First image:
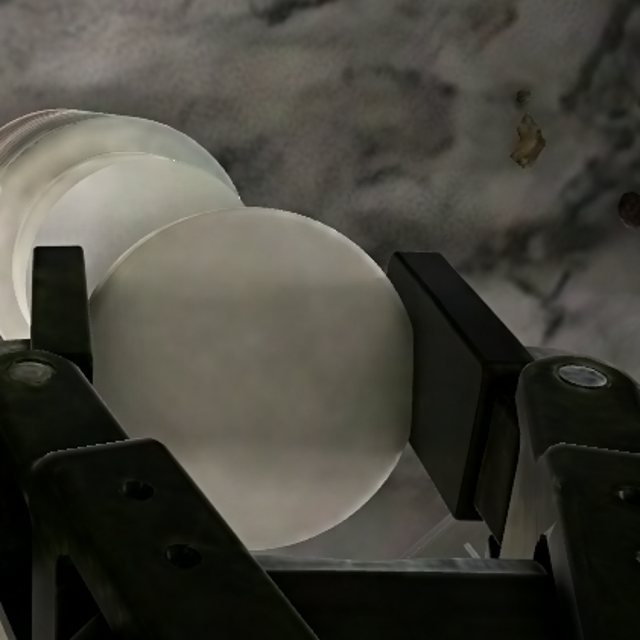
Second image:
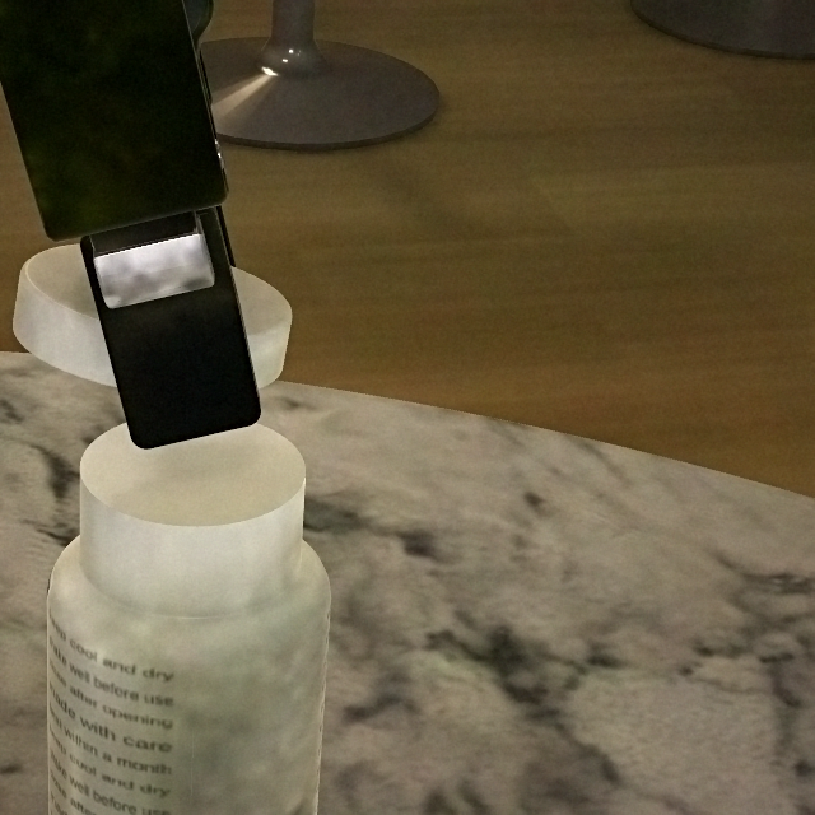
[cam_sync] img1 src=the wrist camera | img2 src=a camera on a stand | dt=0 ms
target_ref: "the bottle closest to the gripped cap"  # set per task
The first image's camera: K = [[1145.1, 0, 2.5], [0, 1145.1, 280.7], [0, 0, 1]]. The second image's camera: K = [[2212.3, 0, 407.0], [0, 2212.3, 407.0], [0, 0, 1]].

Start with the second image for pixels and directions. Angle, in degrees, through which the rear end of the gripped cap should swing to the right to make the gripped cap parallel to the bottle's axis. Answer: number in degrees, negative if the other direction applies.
-7.8
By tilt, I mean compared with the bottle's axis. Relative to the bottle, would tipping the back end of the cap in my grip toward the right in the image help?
No
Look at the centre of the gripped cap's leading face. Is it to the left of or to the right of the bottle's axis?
left
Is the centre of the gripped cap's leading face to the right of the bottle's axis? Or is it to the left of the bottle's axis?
left
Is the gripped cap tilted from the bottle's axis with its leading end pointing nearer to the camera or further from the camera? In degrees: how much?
nearer, 7.0°
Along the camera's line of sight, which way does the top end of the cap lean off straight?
Away from the camera
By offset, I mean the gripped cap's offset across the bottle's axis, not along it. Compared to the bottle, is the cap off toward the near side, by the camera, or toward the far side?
Toward the near side, 7 mm.
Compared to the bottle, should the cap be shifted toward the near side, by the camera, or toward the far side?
Toward the far side, 7 mm.
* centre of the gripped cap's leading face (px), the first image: [233, 372]
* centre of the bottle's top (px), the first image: [147, 281]
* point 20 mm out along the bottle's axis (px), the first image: [178, 304]
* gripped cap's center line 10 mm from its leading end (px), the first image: [247, 380]
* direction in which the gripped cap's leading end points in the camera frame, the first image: [0.01, -0.03, 1.00]
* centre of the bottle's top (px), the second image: [193, 466]
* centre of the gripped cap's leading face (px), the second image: [148, 345]
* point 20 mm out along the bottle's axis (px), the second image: [195, 368]
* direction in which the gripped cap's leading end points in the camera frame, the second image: [-0.19, 0.92, 0.35]
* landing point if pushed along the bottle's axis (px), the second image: [147, 483]
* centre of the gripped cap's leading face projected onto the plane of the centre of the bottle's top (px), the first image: [182, 330]
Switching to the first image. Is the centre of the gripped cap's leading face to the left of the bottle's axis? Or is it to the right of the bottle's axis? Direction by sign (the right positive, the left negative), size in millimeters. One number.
6
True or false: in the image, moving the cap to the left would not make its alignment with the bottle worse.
True
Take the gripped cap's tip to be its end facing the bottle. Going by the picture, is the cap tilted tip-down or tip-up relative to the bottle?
tip-down
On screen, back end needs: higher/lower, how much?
Lower, 8.1°
